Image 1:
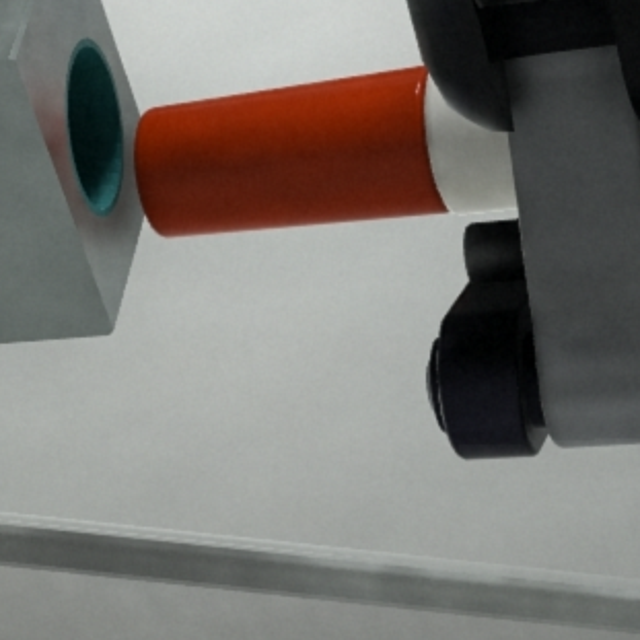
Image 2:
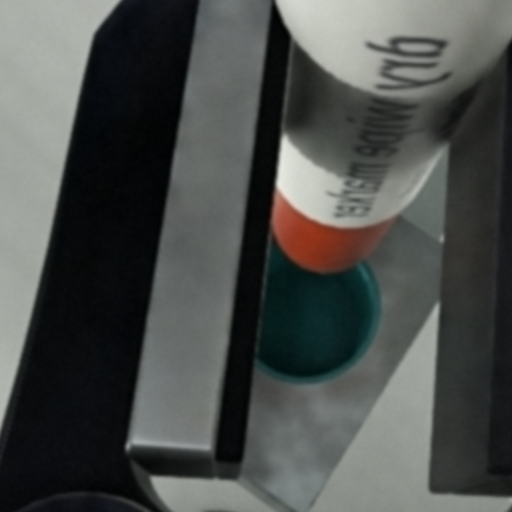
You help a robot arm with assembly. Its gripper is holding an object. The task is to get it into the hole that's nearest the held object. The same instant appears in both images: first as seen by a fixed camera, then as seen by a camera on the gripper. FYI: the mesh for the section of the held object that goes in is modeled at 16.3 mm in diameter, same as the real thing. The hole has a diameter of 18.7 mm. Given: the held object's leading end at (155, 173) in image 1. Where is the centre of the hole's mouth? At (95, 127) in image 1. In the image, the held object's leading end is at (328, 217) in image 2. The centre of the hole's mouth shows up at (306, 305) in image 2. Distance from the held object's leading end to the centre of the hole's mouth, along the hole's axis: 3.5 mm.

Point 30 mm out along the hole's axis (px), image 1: (350, 101)
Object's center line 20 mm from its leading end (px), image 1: (318, 153)
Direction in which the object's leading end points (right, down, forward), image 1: [-0.92, 0.13, 0.36]
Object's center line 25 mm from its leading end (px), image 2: (342, 171)
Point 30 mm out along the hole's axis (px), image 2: (322, 255)
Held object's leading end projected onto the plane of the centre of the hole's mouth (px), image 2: (326, 223)
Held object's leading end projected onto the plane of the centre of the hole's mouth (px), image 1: (127, 176)
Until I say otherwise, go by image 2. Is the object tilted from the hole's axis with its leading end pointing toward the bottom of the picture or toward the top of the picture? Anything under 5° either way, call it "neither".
neither
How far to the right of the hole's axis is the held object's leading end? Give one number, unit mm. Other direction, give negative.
2
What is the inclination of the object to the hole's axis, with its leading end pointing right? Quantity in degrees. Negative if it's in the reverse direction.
1
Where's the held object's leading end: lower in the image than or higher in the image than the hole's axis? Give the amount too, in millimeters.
Higher, 12 mm
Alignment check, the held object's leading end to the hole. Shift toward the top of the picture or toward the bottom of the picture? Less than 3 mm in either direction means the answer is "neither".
Down
